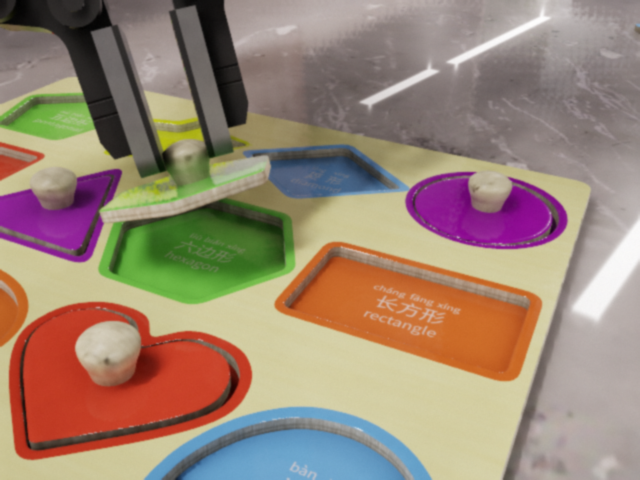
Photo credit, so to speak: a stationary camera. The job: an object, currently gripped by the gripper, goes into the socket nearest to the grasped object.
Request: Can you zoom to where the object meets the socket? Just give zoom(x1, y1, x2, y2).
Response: zoom(0, 70, 370, 440)
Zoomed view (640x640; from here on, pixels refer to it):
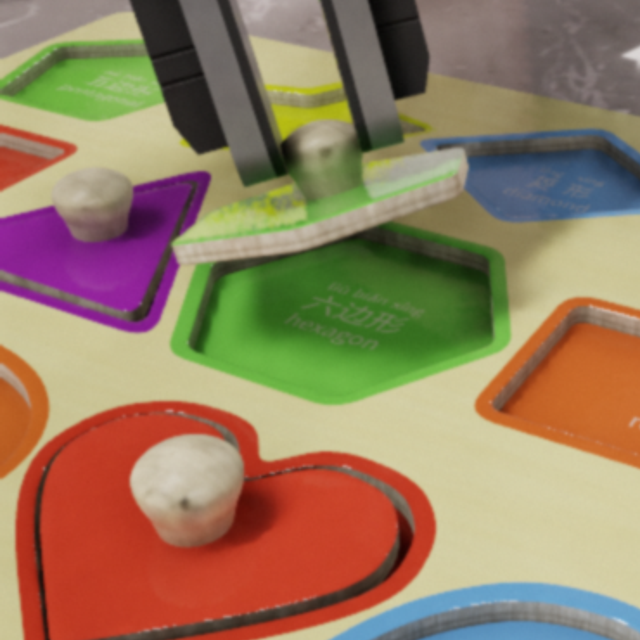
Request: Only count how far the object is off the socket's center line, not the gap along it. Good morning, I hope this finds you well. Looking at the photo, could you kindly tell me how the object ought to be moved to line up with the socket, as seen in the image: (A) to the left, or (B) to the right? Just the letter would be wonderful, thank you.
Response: B
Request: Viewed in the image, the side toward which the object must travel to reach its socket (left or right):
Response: Right
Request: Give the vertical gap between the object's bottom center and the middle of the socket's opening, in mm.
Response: 13.8 mm
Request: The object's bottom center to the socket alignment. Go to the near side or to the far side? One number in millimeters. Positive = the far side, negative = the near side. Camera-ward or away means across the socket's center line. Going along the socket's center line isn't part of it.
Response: -3.3
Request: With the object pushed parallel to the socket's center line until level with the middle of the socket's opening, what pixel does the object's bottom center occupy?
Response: [337, 288]
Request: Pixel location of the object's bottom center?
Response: [331, 214]
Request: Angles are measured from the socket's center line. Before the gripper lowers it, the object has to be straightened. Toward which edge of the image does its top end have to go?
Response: Right
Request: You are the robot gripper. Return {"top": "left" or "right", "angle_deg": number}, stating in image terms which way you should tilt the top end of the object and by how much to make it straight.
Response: {"top": "right", "angle_deg": 12}
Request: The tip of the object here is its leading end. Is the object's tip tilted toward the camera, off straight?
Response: Yes.
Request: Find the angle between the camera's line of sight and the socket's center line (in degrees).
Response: 59 degrees
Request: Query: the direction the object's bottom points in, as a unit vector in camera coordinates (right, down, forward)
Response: [0.24, 0.93, 0.27]
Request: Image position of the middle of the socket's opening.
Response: [347, 298]
